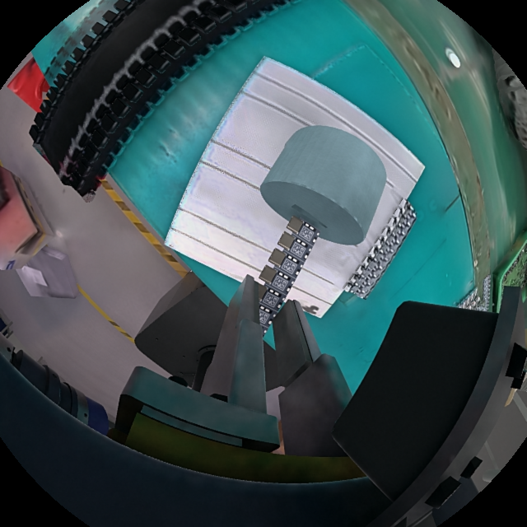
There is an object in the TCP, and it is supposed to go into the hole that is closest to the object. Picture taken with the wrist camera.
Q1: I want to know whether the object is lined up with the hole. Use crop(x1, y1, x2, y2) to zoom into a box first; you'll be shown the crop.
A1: crop(210, 180, 390, 360)
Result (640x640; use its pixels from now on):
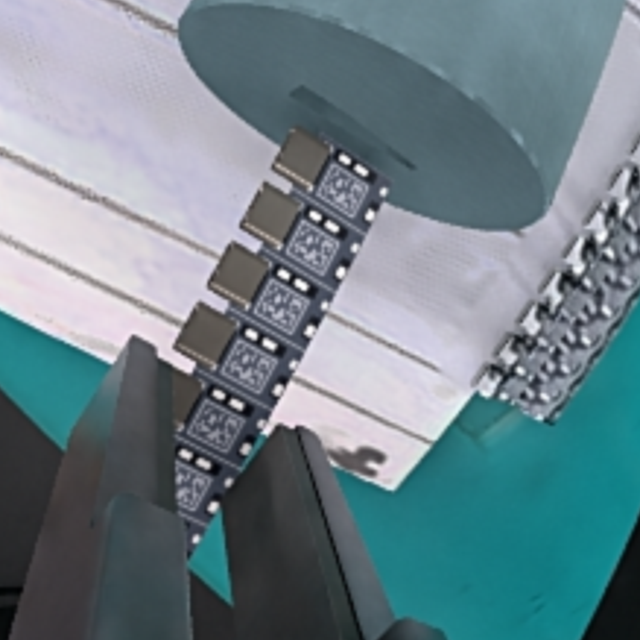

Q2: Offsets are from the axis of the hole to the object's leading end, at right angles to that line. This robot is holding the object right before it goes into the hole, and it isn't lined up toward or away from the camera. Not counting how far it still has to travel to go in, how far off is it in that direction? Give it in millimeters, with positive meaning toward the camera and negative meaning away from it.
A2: -6.8 mm

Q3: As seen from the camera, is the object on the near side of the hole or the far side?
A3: far
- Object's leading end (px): (347, 150)
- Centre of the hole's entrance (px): (356, 129)
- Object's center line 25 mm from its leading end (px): (279, 282)
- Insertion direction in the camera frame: [0.48, -0.88, 0.05]
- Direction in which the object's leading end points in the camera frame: [0.47, -0.88, 0.06]
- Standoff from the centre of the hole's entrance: 1.6 mm
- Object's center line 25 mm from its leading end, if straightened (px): (278, 282)
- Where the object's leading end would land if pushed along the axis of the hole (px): (351, 142)
